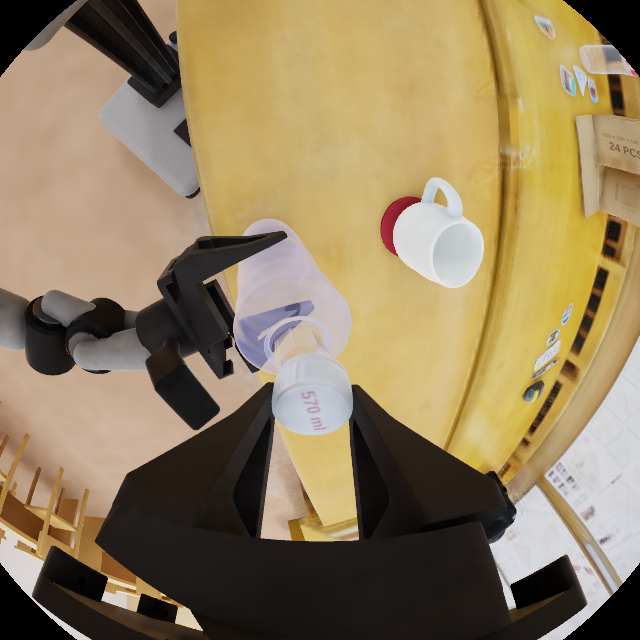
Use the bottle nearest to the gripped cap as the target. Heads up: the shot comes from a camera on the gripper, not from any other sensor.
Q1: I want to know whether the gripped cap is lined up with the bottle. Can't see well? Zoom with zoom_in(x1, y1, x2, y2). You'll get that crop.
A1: zoom_in(250, 300, 380, 430)
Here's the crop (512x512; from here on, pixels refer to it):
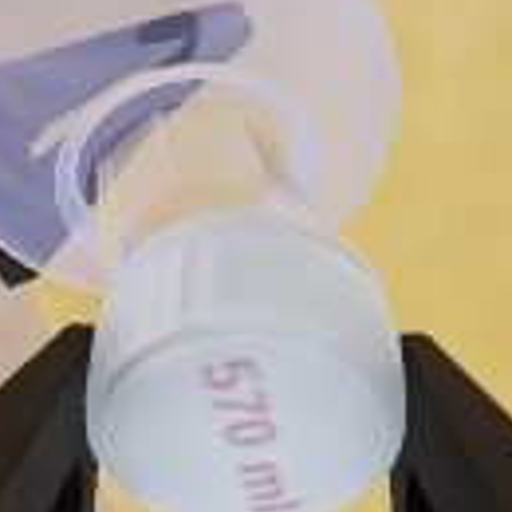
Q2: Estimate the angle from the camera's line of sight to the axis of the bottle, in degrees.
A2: 41
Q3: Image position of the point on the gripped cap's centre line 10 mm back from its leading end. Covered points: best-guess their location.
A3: [245, 383]
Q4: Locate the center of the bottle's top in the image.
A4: [213, 258]
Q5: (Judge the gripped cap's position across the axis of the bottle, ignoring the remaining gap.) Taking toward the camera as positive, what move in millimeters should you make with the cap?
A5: -2.8 mm
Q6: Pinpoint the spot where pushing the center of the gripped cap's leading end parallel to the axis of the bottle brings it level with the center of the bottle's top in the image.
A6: [218, 238]
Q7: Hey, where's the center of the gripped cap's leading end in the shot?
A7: [246, 321]
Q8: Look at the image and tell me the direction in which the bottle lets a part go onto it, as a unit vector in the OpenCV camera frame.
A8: [-0.24, -0.49, 0.84]
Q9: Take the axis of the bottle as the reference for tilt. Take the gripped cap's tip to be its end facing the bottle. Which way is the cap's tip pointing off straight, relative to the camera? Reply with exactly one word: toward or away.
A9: away
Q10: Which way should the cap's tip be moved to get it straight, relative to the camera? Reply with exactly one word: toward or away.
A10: toward
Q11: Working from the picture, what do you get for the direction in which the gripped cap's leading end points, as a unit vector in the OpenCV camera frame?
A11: [-0.01, -0.48, 0.88]
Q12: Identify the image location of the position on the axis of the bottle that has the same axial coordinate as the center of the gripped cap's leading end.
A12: [240, 341]
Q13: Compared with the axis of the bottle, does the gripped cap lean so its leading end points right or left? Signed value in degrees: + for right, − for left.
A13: +12
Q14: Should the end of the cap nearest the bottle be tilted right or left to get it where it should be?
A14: left
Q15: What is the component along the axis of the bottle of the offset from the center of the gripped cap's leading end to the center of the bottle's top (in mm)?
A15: 15.5
